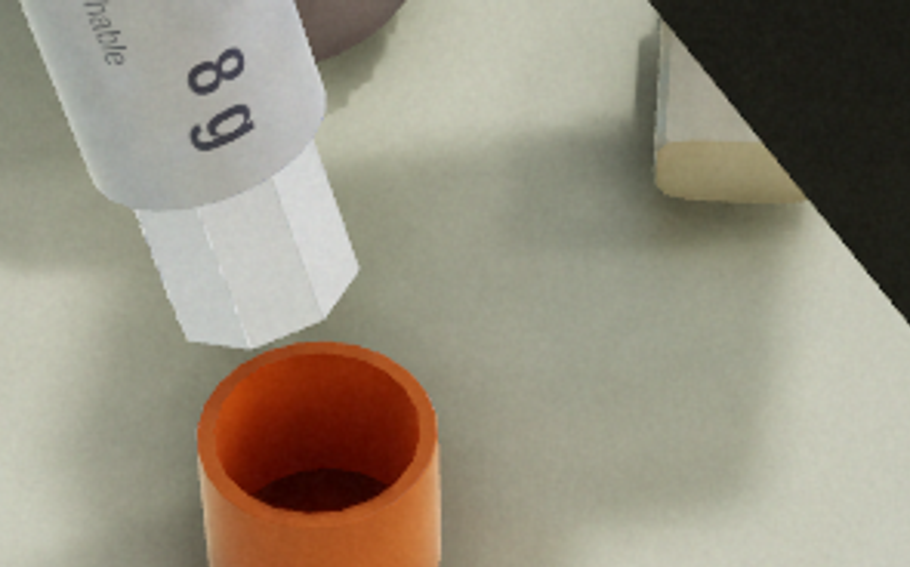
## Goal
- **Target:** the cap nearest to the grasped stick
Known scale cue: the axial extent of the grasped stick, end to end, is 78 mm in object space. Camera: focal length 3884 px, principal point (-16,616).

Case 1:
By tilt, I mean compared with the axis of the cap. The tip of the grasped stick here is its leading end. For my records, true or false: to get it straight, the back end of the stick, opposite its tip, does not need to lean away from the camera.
True
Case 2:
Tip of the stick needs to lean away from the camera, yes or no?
Yes
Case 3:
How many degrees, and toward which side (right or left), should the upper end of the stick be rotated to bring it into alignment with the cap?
13° to the right
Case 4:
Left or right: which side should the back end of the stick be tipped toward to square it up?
Right
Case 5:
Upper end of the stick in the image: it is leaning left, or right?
left
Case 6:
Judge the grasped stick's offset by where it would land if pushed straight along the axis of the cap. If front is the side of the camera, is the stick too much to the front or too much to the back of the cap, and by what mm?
Too much to the back, 0.9 mm.
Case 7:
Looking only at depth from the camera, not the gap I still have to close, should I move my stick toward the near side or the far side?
Toward the near side.
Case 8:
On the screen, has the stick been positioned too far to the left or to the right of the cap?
It has been positioned too far to the left.
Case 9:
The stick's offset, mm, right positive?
-3.7 mm
